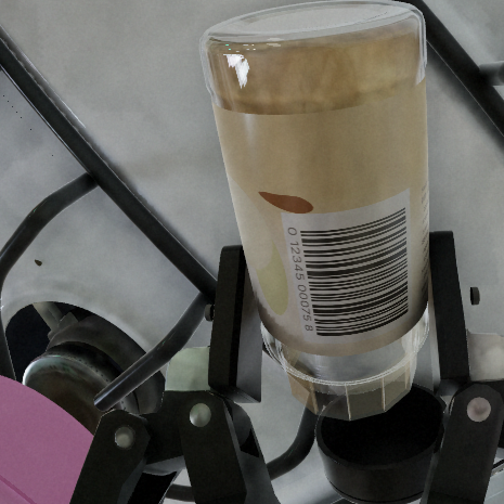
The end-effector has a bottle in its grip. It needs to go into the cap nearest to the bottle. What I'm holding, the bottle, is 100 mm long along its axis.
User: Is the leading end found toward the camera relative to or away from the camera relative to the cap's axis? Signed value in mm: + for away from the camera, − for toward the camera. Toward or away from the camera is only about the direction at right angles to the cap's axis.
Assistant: -1.7

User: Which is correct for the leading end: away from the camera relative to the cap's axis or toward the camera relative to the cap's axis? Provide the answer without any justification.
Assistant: Toward

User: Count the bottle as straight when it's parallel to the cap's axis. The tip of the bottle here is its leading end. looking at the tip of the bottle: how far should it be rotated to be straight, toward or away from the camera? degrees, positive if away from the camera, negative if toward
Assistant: -12°

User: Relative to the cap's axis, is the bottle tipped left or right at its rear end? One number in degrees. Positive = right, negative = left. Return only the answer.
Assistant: 3

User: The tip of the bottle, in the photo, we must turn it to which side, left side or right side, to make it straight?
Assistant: right

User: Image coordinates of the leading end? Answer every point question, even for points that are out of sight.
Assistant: [351, 369]

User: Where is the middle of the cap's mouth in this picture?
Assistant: [382, 421]

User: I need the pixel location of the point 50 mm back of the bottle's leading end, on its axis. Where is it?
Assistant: [334, 226]

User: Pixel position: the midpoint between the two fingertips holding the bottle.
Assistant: [340, 247]

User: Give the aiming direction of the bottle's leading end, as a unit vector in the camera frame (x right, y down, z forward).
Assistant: [0.11, 0.87, 0.49]

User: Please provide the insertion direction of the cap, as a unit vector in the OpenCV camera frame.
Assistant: [0.17, 0.94, 0.28]

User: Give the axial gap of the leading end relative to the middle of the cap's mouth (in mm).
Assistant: 23.9 mm

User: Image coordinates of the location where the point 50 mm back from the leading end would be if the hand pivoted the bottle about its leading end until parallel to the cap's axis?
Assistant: [322, 209]

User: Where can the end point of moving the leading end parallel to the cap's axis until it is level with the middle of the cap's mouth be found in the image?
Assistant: [362, 427]
